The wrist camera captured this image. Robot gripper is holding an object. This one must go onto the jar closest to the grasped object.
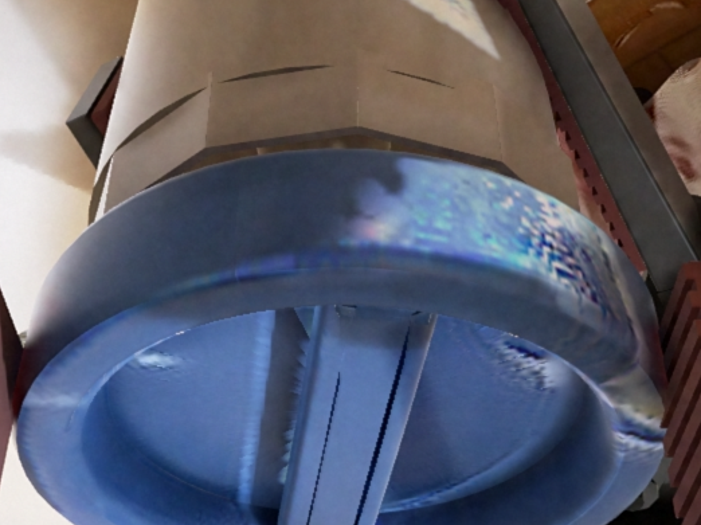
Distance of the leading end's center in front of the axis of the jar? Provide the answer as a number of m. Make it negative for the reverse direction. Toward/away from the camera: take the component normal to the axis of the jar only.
+0.0054
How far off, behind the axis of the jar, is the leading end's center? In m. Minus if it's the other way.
-0.0054
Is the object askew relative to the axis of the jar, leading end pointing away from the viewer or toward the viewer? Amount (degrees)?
1.4° toward
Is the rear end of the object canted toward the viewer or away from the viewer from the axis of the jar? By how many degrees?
1.4° away
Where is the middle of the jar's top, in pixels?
(338, 311)
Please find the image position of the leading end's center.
(347, 356)
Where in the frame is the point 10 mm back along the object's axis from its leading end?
(347, 416)
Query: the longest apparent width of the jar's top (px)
510
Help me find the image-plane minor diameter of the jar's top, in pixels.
309
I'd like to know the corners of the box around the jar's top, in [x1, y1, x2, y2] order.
[80, 132, 590, 442]
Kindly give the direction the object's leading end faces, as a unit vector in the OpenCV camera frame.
[-0.02, -0.78, 0.63]
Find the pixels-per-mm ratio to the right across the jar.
6.6
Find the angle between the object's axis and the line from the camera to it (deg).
56.2
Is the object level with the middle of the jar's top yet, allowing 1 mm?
no
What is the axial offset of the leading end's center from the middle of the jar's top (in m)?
0.0122
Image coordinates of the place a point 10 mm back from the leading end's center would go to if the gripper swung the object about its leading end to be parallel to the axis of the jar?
(347, 416)
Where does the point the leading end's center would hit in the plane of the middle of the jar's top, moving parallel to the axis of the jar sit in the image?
(347, 288)
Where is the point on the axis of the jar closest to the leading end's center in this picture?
(338, 377)
